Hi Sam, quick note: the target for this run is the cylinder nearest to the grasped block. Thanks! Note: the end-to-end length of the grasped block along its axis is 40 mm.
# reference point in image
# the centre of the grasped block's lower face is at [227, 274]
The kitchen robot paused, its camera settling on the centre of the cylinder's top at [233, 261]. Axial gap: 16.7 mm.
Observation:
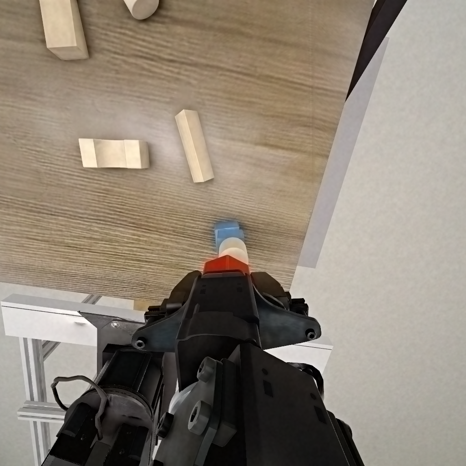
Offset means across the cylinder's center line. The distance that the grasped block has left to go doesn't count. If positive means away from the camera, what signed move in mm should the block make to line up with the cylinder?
-4.5 mm
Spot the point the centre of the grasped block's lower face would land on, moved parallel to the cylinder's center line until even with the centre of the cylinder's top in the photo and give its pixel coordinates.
[227, 266]
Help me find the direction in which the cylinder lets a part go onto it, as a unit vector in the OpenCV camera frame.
[-0.03, -0.31, 0.95]
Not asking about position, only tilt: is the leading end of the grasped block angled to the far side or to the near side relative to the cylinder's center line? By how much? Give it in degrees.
1° to the near side
